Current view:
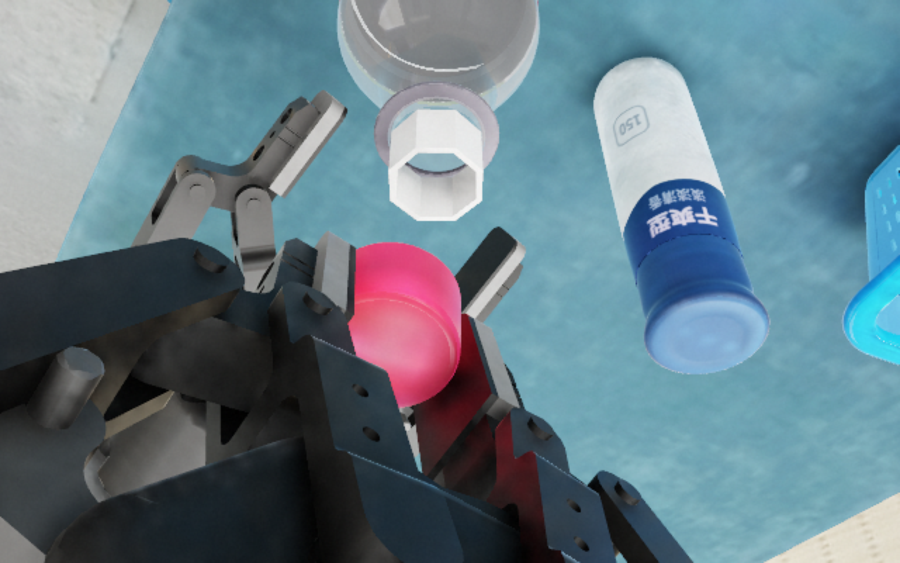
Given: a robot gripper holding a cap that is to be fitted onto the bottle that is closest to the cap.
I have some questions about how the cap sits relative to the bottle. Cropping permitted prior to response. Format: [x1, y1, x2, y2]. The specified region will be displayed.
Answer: [270, 90, 610, 430]
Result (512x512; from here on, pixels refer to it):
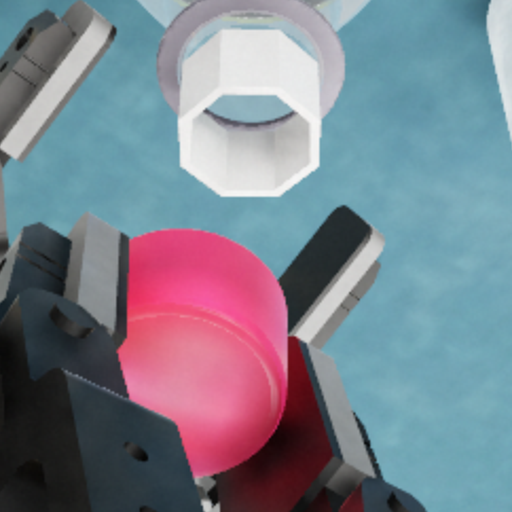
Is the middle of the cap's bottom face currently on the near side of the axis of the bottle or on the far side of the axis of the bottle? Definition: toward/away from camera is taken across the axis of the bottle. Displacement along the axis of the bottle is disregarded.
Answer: Far side
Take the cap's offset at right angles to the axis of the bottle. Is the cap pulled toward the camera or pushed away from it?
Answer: pushed
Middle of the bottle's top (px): (249, 143)
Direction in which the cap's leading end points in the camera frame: [0.02, -0.52, 0.85]
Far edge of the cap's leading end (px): (181, 401)
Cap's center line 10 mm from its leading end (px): (179, 358)
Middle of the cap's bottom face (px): (184, 318)
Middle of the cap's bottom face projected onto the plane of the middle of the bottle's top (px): (194, 159)
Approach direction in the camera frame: [0.00, -0.71, 0.70]
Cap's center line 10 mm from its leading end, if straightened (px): (181, 371)
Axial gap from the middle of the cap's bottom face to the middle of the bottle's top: 36.1 mm
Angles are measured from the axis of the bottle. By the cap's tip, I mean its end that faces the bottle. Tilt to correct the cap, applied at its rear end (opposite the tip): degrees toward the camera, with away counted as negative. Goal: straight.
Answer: -14°
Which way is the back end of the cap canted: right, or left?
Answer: It's canted left.
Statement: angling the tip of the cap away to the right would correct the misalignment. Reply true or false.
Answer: false
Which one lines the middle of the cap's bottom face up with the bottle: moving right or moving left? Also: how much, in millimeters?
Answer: Right, 8.8 mm
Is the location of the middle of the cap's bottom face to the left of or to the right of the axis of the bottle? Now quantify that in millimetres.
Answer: Left, 8.8 mm
